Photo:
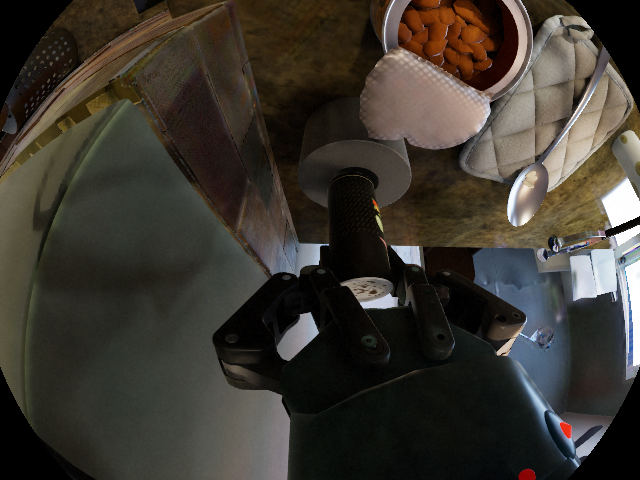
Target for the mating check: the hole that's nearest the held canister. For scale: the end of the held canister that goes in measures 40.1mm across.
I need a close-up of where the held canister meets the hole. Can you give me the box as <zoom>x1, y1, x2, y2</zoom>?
<zoom>250, 150, 450, 350</zoom>
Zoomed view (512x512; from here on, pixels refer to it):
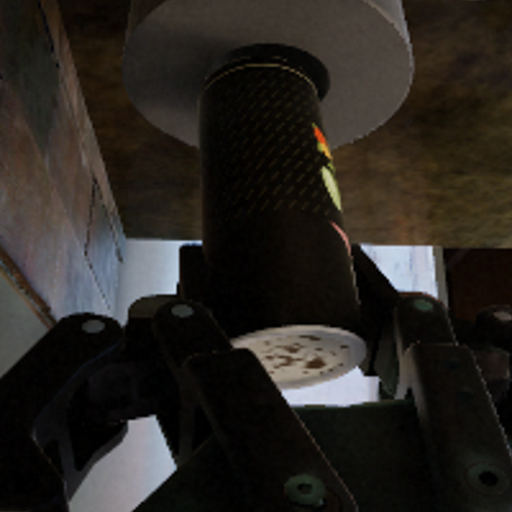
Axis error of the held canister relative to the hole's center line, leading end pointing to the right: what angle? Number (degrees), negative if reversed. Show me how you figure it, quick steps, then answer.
Leading end at (257, 100)
50 mm back along its center line: (274, 225)
If it were straight, that would be at (257, 240)
The difference has a component of 16.8 px to the right
At about 3.52 px/mm, that's 16.8 / 3.52 = 4.8 mm
Its back end leans asin(4.8 / 50) = 6° that way, so its leading end points to the left
Final answer: -6
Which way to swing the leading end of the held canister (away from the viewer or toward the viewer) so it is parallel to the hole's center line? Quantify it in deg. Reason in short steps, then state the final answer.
If it were straight, the held canister would be seen about 54° from end-on
It's seen about 44° from end-on
Its back end leans 54 - 44 = 10° toward the viewer, so its leading end points away from the viewer
Final answer: 10° toward
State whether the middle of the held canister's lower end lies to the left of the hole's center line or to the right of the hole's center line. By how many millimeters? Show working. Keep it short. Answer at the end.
Leading end at (257, 100), hole at (268, 84)
Gap along the axis ≈ 6.6 mm
Pushed straight in, it lands at (256, 84)
Its miss has a component of 11.1 px to the left
Scale that way ≈ 2.99 px/mm
Offset = 11.1 / 2.99 = 3.7 mm
Final answer: 3.7 mm left
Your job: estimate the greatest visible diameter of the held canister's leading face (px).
120
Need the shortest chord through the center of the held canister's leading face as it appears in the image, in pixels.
86
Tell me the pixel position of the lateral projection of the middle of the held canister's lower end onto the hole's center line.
(268, 99)
